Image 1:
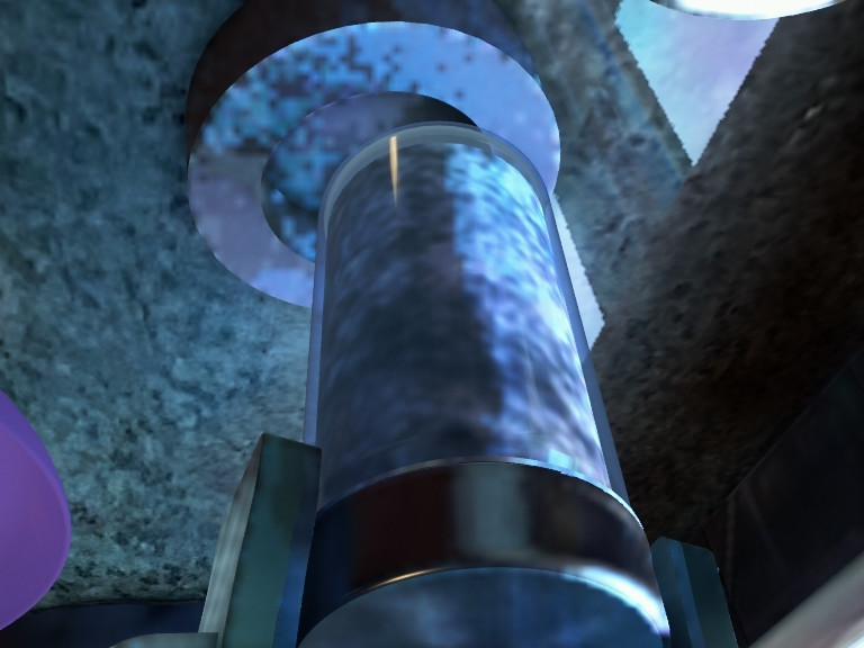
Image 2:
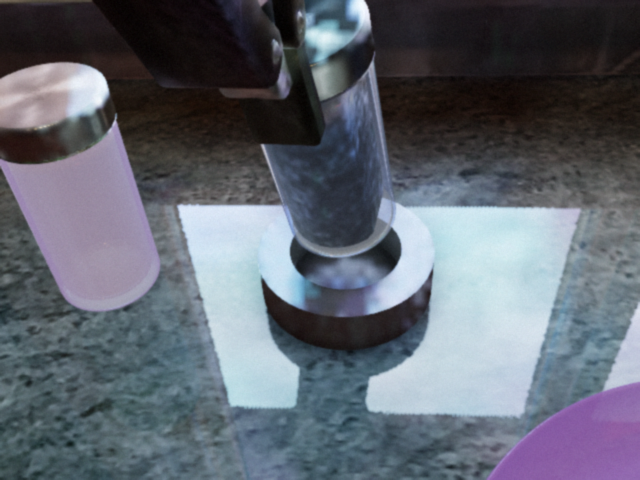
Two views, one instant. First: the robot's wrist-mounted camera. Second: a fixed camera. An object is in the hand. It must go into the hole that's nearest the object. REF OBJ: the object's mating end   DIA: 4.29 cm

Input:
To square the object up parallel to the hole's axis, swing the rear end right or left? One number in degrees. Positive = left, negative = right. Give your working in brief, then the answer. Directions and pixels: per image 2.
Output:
Leading end at (343, 218)
30 mm back along its center line: (330, 166)
If it were straight, that would be at (340, 157)
The difference has a component of 10.8 px left
At about 2.7 px/mm, that's 10.8 / 2.7 = 4.0 mm
Its rear end leans asin(4.0 / 30) = 8° that way, so its leading end points right
Final answer: -8
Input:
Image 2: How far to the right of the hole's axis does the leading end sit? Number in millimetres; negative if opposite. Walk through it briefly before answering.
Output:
Leading end at (343, 218), hole at (345, 247)
Gap along the axis ≈ 7.8 mm
Pushed straight in, it lands at (343, 232)
Its miss has a component of 0.8 px left
Scale that way ≈ 2.46 px/mm
Offset = 0.8 / 2.46 = 0.3 mm
Final answer: -0.3
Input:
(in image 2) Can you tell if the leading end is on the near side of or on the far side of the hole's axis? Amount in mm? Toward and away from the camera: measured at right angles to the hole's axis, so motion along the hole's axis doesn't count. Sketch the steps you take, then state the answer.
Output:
Image 2: leading end at (343, 218), hole at (345, 247)
Image 1: leading end at (434, 217), hole at (379, 190)
Let g be the gap along the axis, d the offset away from image 2's camera, and s the offset to the right in image 2
s ≈ -0.3 mm
In image 2 it looks 12.1 mm out along the axis: 0.72 g + 0.7 d = 12.1
In image 1 it looks 9.0 mm across the axis (right is positive): 0.96 d - 0.28 s = 9.0
Solving: g = 7.8 mm, d = 9.3 mm
Final answer: 9.3 mm to the far side
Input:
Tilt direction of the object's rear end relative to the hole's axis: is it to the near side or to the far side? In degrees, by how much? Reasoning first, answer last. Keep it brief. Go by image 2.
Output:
If it were straight, the object would be seen about 48° from end-on
It's seen about 40° from end-on
Its rear end leans 48 - 40 = 8° to the near side, so its leading end points to the far side
Final answer: 8° to the near side
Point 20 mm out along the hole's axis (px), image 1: (395, 265)
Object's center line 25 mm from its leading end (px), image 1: (442, 302)
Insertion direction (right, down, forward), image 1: [-0.18, -0.75, 0.63]
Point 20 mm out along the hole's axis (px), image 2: (343, 210)
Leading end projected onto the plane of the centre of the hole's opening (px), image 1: (427, 189)
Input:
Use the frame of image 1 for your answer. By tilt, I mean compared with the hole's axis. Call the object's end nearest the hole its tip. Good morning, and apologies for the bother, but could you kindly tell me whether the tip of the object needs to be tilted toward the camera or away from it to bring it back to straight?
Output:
Toward
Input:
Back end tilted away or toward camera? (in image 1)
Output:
toward
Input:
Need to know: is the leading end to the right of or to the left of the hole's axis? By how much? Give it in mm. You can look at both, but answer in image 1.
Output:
8.9 mm right
